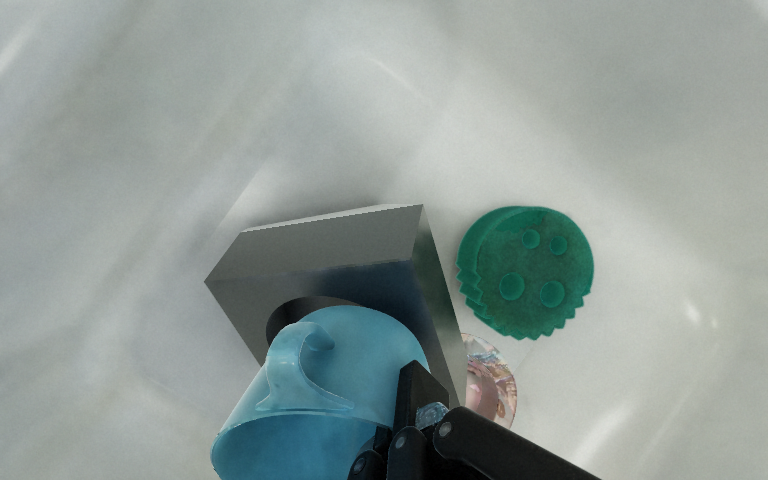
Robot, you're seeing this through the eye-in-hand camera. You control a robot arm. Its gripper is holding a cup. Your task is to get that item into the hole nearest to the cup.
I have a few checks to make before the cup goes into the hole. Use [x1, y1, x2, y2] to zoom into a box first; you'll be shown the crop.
[220, 120, 580, 480]
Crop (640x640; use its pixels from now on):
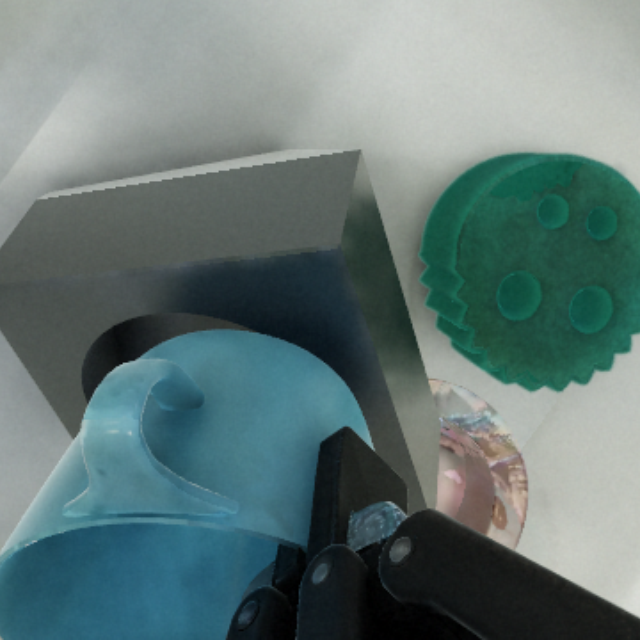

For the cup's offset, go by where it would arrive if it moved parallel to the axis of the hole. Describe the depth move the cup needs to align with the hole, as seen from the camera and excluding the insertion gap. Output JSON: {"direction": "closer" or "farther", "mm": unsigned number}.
{"direction": "farther", "mm": 21}

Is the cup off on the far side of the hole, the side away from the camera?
No

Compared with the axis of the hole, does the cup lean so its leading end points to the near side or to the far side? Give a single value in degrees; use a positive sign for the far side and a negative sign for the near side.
0

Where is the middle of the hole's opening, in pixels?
[208, 409]

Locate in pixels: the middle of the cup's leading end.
[242, 405]

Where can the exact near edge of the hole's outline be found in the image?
[234, 322]

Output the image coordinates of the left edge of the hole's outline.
[81, 369]

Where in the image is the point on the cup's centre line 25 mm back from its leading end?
[228, 482]

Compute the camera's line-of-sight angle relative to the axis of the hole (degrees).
53

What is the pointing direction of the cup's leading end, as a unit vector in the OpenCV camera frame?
[0.10, -0.62, 0.78]

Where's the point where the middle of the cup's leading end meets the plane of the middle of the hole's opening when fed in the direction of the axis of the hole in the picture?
[251, 377]
